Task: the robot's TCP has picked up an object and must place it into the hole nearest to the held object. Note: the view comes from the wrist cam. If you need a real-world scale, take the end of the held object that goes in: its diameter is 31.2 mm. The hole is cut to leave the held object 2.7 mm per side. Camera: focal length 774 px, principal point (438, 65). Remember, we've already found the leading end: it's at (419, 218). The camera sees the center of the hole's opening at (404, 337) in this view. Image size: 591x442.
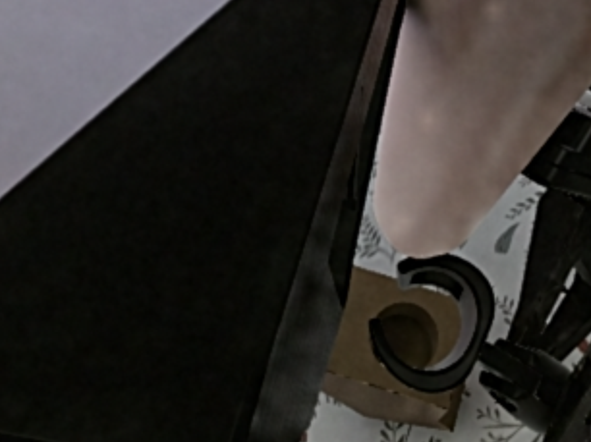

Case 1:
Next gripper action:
Tilt the object's tail end 8° toward the top of the picture, pivoting on its leading end. Shift the object 17 mm right and 9 mm toward the top of the picture. Then slide it straight in.

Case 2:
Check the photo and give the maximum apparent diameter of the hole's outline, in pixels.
72

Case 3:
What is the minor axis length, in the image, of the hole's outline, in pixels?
68

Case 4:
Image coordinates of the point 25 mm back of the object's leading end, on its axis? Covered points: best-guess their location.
(428, 198)

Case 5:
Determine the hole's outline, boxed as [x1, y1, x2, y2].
[369, 302, 438, 373]

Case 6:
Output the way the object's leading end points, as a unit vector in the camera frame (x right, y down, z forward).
[-0.12, 0.41, 0.90]

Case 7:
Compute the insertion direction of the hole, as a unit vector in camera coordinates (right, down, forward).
[-0.15, 0.53, 0.83]

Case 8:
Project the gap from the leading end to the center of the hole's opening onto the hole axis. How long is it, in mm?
Unclear when looking along the axis: about 162 to 206 mm. A side view would settle it.

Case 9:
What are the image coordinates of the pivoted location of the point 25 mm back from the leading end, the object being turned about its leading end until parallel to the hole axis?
(431, 186)

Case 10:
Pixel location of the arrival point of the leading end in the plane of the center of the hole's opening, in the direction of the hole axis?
(370, 354)

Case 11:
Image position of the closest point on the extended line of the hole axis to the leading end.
(473, 194)
